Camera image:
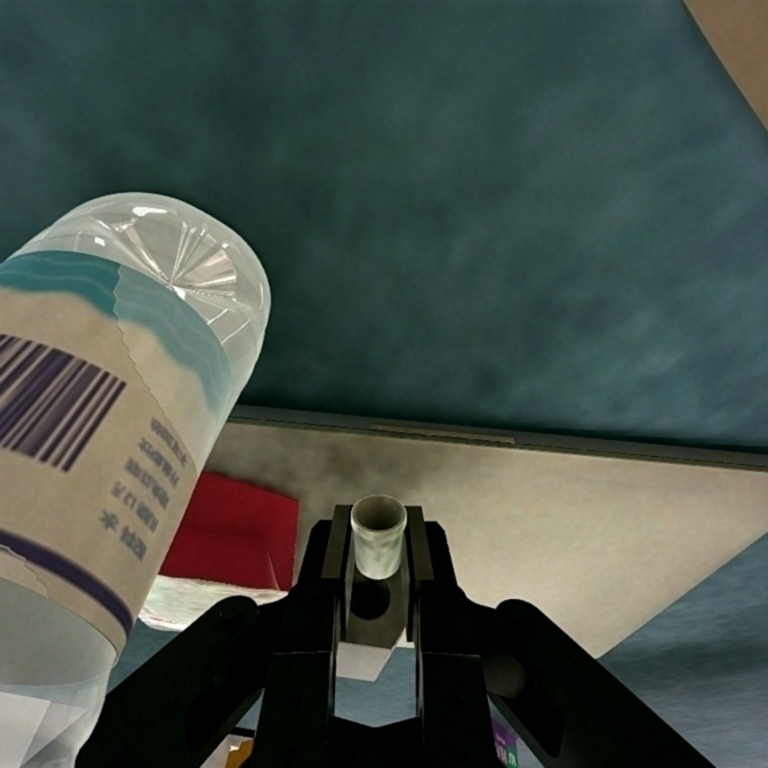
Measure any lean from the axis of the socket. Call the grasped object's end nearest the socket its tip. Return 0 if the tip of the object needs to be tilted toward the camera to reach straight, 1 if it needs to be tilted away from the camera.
1

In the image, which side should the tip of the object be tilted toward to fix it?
Left

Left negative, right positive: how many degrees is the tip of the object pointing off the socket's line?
12.9°
